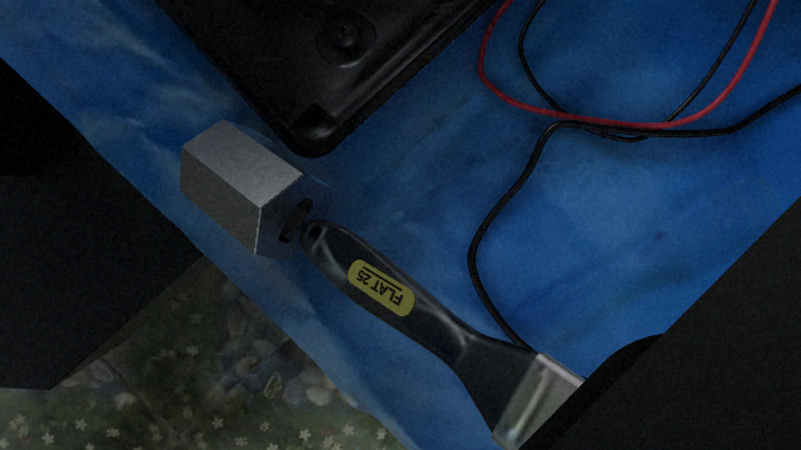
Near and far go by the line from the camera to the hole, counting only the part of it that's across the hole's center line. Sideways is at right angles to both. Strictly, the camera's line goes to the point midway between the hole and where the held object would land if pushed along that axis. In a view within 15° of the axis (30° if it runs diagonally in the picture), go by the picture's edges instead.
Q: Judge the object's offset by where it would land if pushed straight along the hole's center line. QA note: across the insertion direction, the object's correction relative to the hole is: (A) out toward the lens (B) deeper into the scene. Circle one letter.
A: A
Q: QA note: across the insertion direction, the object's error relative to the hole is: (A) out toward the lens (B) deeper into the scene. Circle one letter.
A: B
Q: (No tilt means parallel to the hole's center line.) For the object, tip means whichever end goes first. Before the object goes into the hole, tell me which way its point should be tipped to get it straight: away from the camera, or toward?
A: Toward
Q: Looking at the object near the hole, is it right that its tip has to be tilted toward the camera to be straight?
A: Yes
